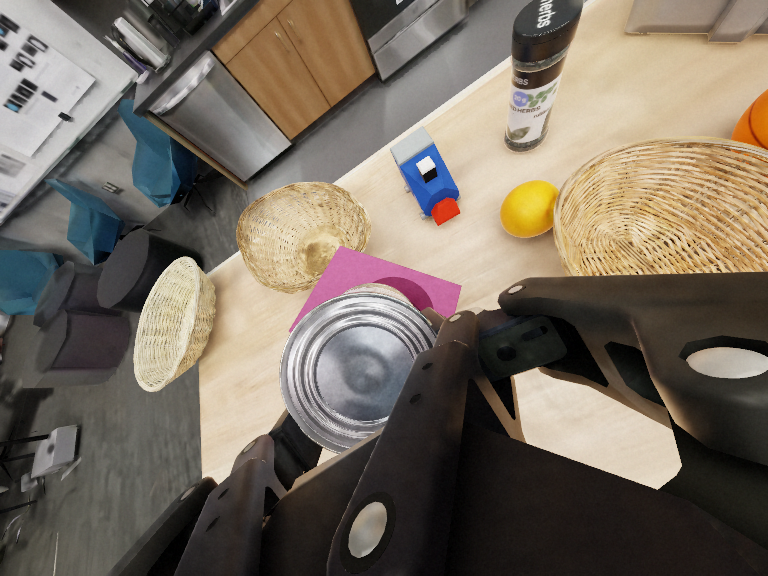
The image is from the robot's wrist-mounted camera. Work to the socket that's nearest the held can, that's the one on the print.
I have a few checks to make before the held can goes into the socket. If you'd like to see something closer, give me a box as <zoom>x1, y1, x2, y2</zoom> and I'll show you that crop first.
<zoom>150, 100, 530, 480</zoom>
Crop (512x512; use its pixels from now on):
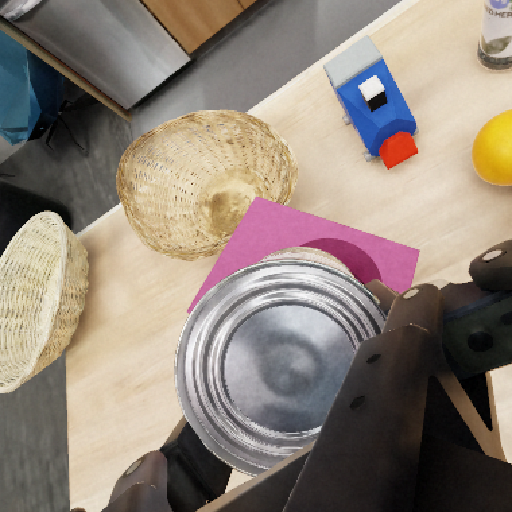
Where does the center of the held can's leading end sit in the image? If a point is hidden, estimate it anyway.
(300, 309)
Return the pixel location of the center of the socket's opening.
(329, 283)
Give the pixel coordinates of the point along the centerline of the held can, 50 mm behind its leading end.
(294, 343)
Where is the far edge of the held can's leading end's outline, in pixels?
(307, 246)
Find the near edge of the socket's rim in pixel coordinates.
(325, 336)
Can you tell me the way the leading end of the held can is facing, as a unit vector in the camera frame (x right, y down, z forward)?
[-0.01, -0.07, 1.00]
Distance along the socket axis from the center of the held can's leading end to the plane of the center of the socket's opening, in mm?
29.2 mm
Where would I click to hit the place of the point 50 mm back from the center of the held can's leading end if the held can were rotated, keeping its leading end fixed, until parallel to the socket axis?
(298, 267)
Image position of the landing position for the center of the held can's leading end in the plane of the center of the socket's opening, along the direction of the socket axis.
(300, 324)
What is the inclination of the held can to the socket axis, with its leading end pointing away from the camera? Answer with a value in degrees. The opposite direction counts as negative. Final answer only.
33
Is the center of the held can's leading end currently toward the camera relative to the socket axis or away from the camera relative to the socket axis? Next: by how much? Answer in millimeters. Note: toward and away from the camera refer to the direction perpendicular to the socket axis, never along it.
Toward, 28.8 mm
